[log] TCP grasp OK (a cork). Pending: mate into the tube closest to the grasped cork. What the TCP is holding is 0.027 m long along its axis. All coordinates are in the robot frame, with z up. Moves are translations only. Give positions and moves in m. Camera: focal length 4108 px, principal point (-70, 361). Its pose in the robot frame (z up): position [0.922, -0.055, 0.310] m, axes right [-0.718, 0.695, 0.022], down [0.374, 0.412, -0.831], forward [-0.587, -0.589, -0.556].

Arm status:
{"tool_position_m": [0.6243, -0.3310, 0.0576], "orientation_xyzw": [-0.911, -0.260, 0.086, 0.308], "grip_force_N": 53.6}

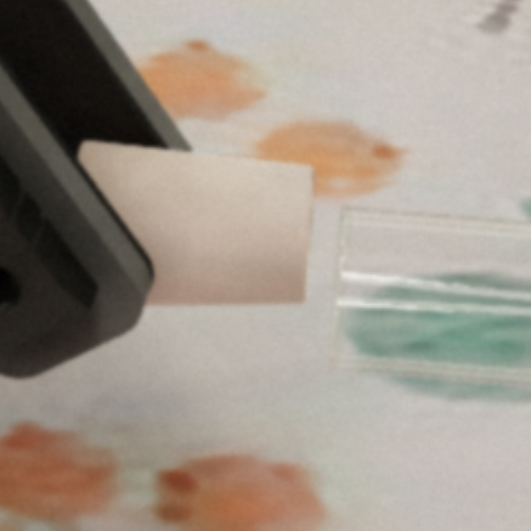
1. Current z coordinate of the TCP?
0.0576 m
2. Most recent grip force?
53.6 N
